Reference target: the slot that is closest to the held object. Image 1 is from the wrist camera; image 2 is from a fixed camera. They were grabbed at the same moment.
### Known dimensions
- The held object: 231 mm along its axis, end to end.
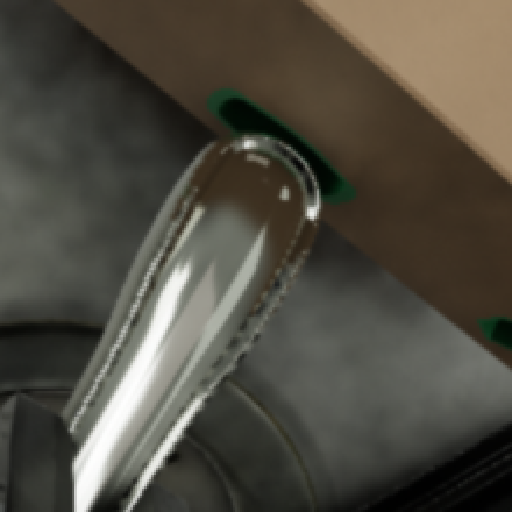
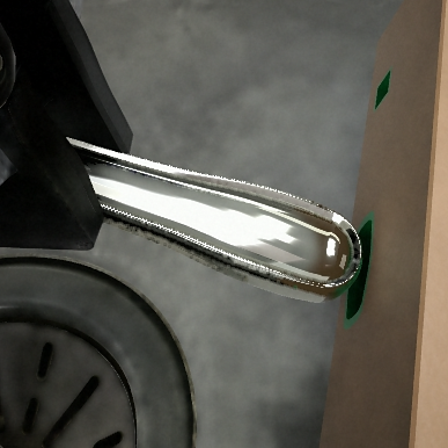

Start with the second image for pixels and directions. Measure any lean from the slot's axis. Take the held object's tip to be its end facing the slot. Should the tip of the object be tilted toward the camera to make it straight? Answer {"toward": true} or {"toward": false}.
{"toward": true}
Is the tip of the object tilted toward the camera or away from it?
away
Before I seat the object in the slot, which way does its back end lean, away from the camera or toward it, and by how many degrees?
Toward the camera, by 2.9 degrees.
